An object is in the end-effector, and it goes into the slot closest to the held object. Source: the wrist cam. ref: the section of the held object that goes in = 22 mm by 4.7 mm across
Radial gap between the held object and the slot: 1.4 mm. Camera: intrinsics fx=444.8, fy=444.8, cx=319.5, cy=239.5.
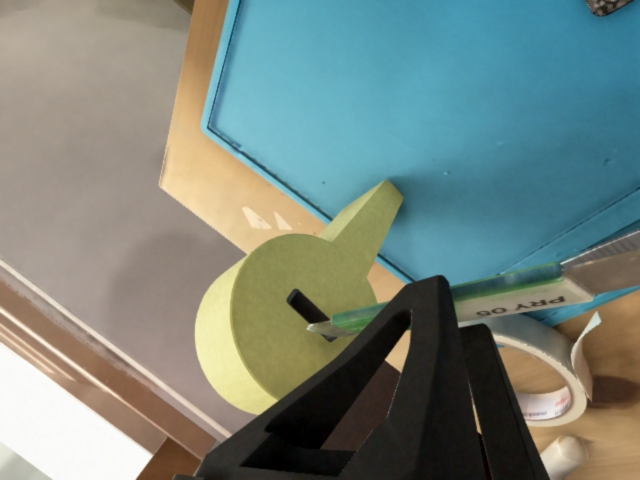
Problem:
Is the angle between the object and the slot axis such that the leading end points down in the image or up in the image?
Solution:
up

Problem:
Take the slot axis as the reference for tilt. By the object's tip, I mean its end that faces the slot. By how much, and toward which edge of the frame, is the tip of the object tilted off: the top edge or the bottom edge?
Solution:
5.0° toward the top edge

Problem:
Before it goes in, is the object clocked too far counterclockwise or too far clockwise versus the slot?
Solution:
counterclockwise

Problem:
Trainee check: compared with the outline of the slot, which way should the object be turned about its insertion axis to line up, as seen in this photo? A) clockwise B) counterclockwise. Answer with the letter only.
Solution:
A

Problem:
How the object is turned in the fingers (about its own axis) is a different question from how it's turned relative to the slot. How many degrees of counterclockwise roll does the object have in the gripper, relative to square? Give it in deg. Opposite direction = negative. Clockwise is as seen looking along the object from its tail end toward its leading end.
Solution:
26.2

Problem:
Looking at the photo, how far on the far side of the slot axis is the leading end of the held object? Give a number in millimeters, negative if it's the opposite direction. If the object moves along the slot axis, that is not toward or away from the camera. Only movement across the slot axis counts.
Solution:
-5.1

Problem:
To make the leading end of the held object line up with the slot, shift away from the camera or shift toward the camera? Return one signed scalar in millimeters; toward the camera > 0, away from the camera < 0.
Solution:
-5.1

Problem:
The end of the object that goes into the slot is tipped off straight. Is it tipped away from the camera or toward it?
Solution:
toward
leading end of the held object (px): [317, 332]
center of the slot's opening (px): [314, 316]
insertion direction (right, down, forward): [-0.54, 0.34, 0.77]
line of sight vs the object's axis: 42.0°
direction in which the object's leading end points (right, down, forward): [-0.66, 0.28, 0.70]
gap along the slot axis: 5.6 mm
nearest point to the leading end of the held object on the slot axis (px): [321, 313]
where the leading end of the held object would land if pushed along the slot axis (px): [310, 335]
